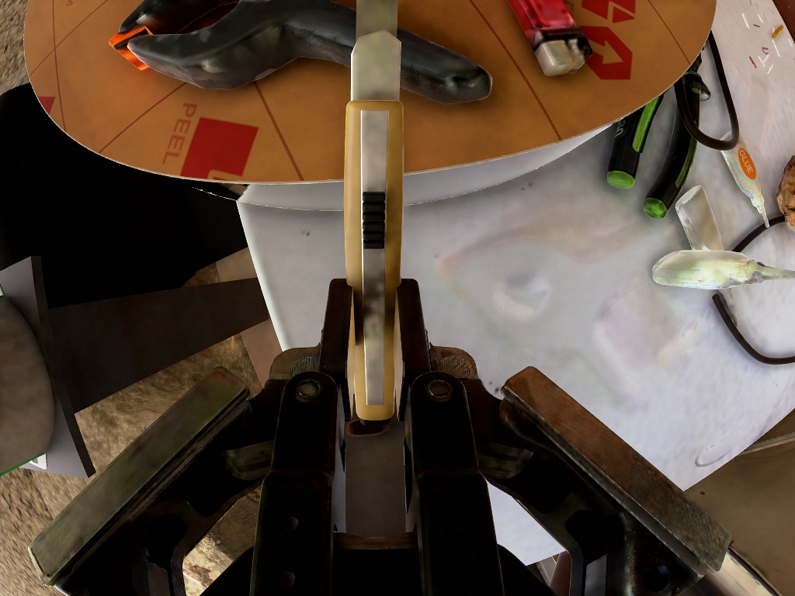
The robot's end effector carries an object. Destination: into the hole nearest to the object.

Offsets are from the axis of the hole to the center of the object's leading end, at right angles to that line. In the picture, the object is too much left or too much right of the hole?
Too much right
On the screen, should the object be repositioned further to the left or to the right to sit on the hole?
It should be repositioned further to the left.
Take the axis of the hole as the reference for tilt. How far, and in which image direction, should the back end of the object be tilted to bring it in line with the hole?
7° to the left
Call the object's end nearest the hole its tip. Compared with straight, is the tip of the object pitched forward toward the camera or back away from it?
The tip is pitched back away from the camera.
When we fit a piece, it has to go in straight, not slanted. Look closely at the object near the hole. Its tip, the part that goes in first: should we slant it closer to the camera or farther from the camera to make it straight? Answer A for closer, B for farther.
A
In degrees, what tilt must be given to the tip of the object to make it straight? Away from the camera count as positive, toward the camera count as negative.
-14°
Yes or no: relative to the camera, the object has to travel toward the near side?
No
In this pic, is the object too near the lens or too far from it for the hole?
Too near
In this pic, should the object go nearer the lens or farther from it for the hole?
Farther
